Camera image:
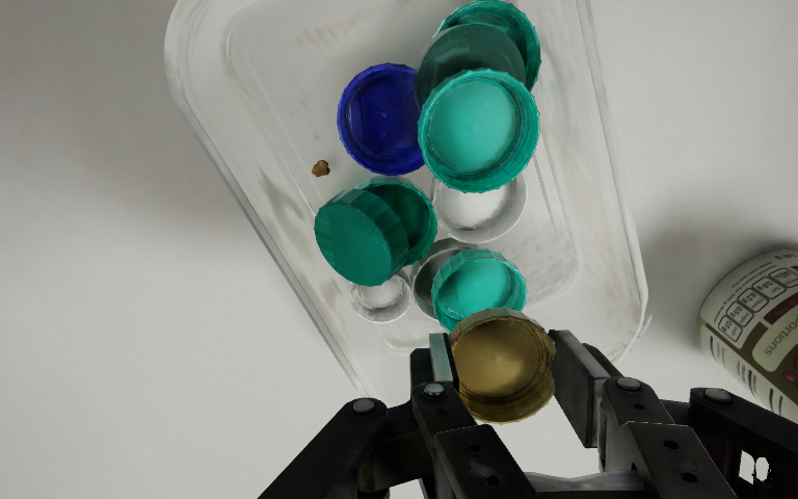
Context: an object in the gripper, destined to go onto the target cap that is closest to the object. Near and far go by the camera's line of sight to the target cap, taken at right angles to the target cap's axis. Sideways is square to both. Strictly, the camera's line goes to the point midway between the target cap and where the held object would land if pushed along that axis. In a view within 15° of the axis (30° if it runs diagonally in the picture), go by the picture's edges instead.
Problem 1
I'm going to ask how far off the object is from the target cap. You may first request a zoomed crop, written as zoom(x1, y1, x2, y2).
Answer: zoom(360, 220, 580, 440)
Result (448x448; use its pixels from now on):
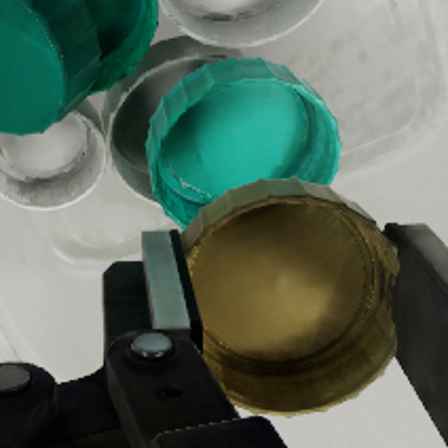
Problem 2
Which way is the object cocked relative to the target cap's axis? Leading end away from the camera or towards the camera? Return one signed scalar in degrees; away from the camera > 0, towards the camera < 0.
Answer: 15.1
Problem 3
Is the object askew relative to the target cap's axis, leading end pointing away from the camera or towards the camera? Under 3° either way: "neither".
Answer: away
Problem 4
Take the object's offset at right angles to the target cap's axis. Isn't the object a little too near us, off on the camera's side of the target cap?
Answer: No
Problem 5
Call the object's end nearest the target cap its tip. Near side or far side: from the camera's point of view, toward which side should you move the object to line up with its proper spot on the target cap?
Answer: Near side
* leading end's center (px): (276, 279)
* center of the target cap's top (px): (247, 164)
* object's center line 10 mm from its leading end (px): (288, 306)
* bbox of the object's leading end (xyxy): [166, 174, 387, 379]
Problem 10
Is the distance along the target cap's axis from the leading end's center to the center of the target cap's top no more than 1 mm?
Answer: no
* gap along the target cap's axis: 32 mm
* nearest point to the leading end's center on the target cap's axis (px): (291, 263)
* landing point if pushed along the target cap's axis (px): (235, 178)
